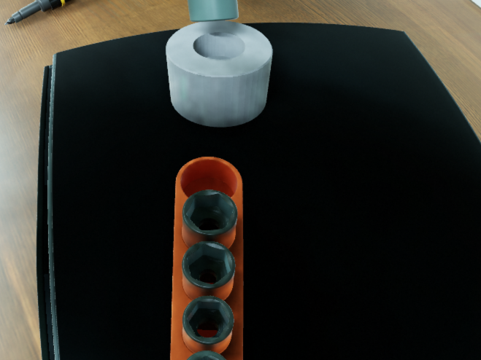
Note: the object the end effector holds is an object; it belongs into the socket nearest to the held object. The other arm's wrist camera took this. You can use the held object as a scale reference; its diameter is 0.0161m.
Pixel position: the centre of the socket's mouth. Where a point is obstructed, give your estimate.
[219, 45]
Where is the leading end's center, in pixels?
[214, 20]
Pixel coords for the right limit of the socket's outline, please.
[245, 46]
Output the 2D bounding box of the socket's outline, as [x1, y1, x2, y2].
[193, 32, 245, 59]
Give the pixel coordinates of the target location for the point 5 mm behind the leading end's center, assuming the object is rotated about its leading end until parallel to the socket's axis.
[214, 8]
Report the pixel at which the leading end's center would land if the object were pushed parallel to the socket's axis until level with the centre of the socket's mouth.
[214, 46]
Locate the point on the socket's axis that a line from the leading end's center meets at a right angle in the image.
[219, 19]
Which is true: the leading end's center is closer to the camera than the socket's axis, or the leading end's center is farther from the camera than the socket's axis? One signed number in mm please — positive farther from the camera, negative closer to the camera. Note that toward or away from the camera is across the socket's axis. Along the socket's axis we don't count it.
-0.7
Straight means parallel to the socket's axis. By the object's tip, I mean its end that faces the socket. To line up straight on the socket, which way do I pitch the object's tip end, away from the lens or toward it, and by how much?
Away from the lens, 26°
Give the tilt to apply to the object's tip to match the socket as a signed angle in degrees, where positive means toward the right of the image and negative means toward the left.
-6°
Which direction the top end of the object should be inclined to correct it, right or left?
It should be inclined to the right.
